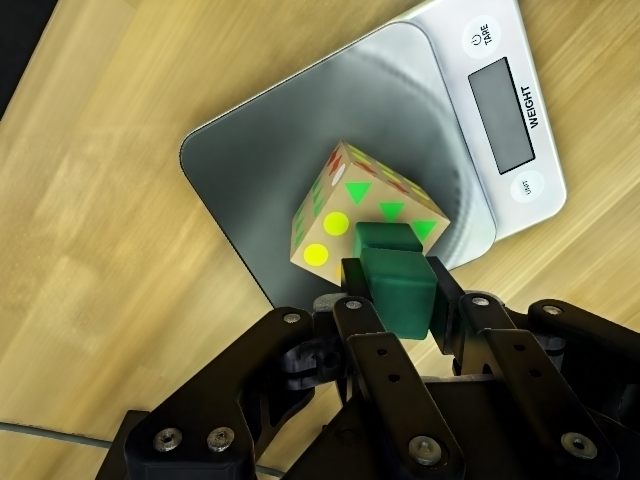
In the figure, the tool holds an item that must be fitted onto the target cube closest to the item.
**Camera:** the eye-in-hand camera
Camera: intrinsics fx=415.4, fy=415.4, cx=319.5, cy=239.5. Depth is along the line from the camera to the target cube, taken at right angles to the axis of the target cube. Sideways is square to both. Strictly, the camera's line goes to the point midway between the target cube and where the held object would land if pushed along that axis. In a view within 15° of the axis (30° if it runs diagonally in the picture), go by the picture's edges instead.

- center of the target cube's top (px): [390, 272]
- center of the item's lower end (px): [386, 276]
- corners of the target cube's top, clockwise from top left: [362, 243], [424, 245], [415, 298], [357, 297]
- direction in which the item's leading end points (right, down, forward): [-0.03, -0.40, 0.91]
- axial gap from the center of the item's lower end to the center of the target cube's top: 3 mm
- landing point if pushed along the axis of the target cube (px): [385, 272]
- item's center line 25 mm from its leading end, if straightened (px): [399, 310]
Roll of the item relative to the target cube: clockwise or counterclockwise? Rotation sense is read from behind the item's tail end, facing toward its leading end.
clockwise
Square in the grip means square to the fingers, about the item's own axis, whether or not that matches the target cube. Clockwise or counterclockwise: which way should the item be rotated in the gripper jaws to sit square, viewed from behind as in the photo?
Counterclockwise
